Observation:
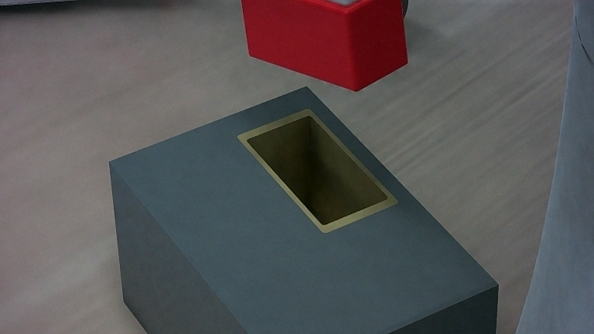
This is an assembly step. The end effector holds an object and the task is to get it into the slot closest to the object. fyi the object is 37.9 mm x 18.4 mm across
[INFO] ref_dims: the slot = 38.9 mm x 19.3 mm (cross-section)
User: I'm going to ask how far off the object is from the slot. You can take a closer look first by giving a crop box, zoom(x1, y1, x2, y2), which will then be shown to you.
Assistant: zoom(170, 0, 500, 330)
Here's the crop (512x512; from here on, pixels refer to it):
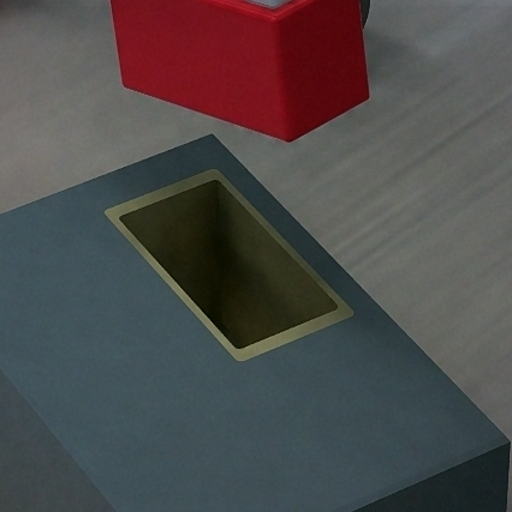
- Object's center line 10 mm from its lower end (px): (237, 35)
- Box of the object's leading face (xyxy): [120, 46, 372, 145]
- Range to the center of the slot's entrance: 52.4 cm
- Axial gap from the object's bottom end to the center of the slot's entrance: 36 mm
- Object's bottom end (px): (244, 93)
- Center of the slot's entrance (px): (226, 261)
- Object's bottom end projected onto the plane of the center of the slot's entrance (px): (247, 266)
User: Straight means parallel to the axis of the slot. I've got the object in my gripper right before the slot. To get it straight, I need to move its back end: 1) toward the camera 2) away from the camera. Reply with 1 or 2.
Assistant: 1
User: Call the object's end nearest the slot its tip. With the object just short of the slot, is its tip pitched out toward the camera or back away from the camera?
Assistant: Out toward the camera
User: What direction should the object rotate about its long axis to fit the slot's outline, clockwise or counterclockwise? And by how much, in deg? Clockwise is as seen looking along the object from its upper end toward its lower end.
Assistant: 14° clockwise
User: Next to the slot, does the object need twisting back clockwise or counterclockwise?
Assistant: clockwise
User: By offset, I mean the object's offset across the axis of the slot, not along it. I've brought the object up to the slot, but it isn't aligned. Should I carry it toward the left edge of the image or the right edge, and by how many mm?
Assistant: The left edge, 3 mm
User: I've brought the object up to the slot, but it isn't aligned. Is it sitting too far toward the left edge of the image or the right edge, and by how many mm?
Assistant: The right edge, 3 mm
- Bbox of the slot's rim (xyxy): [117, 178, 340, 350]
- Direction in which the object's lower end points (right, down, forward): [0.12, 0.88, 0.47]
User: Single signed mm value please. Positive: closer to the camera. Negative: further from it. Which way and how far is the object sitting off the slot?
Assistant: 1
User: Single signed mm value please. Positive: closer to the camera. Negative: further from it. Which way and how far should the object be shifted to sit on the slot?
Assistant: -1
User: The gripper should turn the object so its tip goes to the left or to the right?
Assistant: So the tip goes to the left.
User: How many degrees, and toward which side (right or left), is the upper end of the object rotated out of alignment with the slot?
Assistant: 6° to the left
